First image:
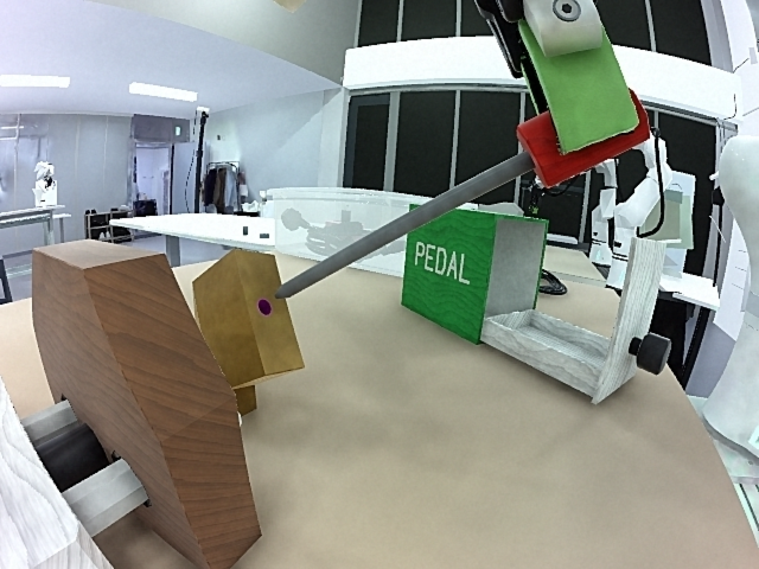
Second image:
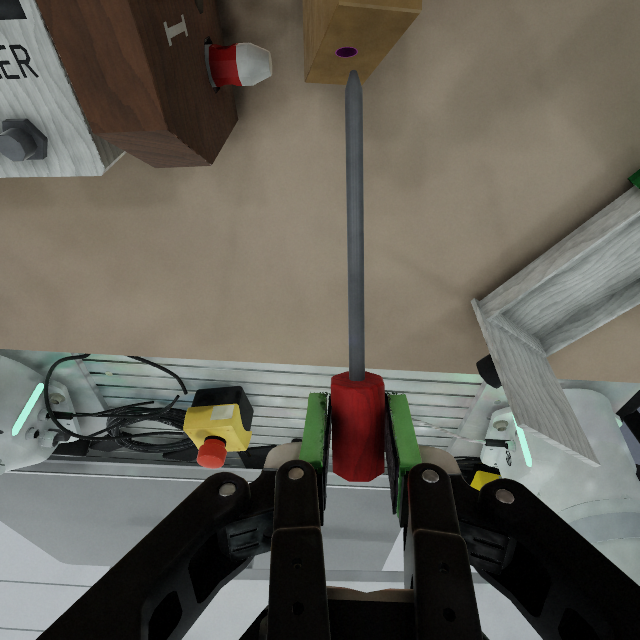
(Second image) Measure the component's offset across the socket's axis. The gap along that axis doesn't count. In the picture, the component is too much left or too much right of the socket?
Too much right

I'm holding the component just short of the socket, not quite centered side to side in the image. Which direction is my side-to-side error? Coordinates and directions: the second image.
Rightward.

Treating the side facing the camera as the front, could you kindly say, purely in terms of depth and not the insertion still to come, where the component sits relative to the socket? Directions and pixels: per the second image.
In front of it

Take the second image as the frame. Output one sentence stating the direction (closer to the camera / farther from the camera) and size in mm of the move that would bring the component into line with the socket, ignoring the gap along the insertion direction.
Move it 1.7 mm farther from the camera.

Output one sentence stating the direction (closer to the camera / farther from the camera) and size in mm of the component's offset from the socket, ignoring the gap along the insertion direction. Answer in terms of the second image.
The component is 1.7 mm closer to the camera.
